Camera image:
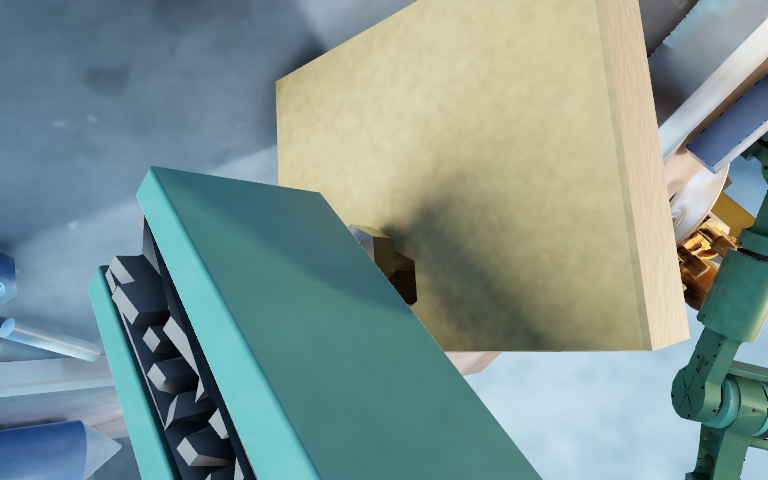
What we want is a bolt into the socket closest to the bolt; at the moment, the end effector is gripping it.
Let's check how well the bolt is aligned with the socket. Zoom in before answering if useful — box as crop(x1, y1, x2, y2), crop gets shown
crop(250, 150, 500, 400)
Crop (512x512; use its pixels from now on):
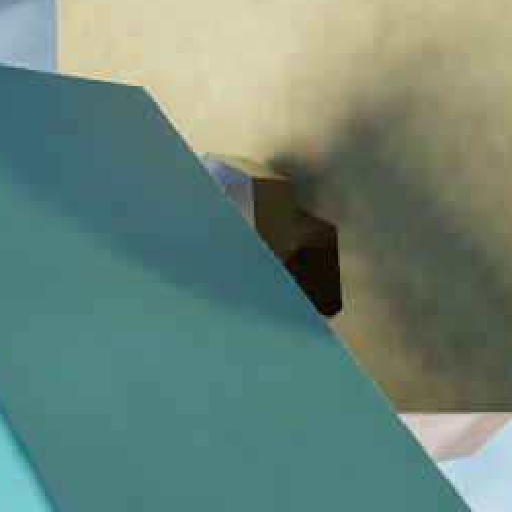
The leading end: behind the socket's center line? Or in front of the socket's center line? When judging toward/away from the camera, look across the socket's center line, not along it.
behind
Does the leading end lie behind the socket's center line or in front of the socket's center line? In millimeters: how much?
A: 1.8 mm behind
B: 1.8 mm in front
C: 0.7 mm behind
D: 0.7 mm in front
A
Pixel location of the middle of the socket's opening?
(284, 274)
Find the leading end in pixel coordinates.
(251, 223)
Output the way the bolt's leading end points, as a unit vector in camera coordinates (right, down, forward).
[0.66, 0.07, 0.75]
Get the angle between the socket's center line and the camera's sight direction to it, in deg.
40
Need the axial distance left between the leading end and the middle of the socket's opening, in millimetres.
2.5
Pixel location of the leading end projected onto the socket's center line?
(264, 274)
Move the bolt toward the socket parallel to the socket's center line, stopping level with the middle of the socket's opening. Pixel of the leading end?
(270, 224)
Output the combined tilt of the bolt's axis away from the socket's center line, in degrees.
0
